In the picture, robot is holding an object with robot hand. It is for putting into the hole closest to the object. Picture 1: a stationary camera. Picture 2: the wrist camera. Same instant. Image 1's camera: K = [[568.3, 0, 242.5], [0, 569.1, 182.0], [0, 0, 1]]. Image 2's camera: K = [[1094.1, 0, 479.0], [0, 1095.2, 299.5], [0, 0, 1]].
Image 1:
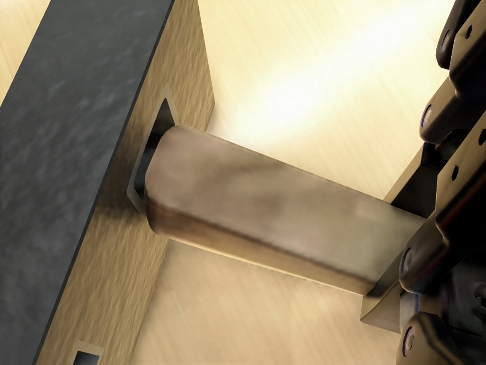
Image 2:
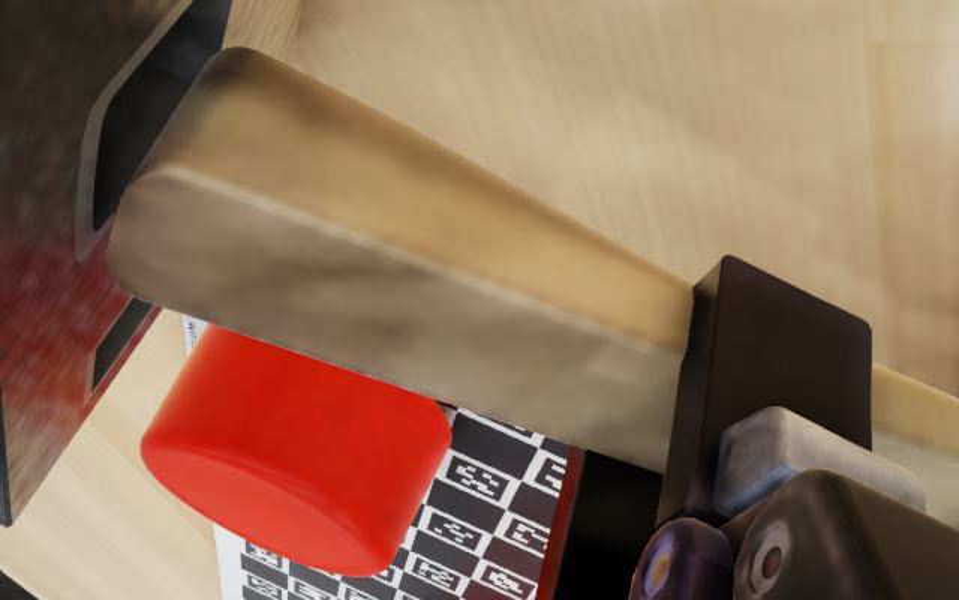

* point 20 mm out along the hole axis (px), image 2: (321, 184)
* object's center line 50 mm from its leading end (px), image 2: (530, 339)

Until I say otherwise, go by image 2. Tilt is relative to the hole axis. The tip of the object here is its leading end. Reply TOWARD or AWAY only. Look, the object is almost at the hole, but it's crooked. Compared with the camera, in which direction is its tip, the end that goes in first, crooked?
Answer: TOWARD
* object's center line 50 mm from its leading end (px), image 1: (327, 229)
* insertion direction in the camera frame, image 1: [-0.96, -0.24, 0.13]
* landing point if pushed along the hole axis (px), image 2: (148, 142)
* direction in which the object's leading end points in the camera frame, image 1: [-0.96, -0.27, 0.07]
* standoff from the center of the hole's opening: 1 mm
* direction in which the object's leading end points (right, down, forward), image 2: [-0.88, -0.45, -0.15]

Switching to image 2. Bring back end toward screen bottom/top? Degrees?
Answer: Toward screen bottom, 3°
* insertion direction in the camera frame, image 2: [-0.86, -0.50, -0.10]

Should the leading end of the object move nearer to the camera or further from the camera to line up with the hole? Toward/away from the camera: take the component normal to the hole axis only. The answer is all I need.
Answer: nearer

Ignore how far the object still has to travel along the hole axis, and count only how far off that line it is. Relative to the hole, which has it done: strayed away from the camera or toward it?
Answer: away
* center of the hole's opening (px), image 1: (158, 158)

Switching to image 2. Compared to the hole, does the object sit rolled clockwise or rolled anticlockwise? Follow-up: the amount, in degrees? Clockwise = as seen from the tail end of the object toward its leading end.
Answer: clockwise, 10°

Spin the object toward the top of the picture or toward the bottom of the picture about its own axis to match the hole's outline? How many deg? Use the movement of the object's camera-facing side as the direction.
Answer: down, 10°
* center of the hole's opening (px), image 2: (165, 94)
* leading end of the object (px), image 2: (156, 147)
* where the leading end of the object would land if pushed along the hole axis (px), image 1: (148, 177)
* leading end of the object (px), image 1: (152, 178)
